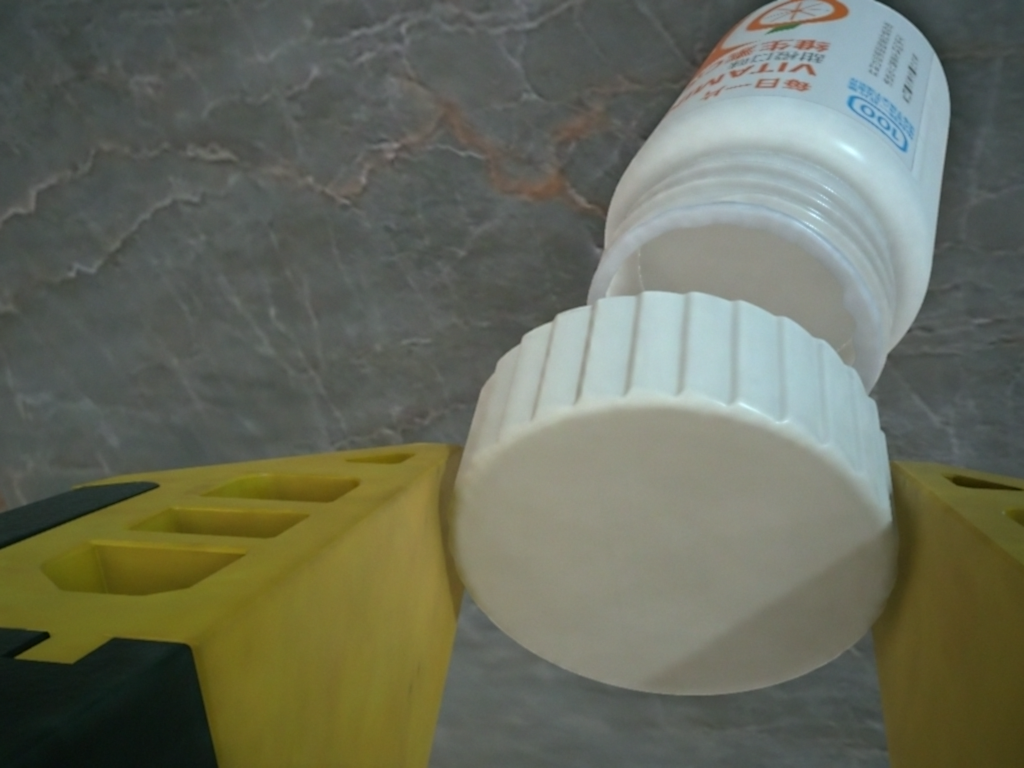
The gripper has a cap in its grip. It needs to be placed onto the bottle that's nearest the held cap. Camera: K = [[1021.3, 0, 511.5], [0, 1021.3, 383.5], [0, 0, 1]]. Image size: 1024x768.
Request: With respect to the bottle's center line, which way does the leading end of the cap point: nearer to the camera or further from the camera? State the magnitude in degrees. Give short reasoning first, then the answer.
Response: Leading end at [671, 458]
10 mm back along its center line: [666, 529]
If it were straight, that would be at [646, 521]
The difference has a component of 1.5 px further from the camera
At about 7.44 px/mm, that's 1.5 / 7.44 = 0.2 mm
Its rear end leans asin(0.2 / 10) = 1° that way, so its leading end points nearer to the camera
=> nearer, 1°

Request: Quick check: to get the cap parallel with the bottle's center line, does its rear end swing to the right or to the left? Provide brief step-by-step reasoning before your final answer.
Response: Leading end at [671, 458]
10 mm back along its center line: [666, 529]
If it were straight, that would be at [646, 521]
The difference has a component of 21.1 px to the right
At about 10.58 px/mm, that's 21.1 / 10.58 = 2.0 mm
Its rear end leans asin(2.0 / 10) = 12° that way, so its leading end points to the left
=> left
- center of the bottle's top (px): [724, 343]
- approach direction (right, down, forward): [0.36, -0.55, 0.75]
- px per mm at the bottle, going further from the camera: 6.9
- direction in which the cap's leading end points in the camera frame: [0.17, -0.63, 0.76]
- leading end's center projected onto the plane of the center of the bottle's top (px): [718, 339]
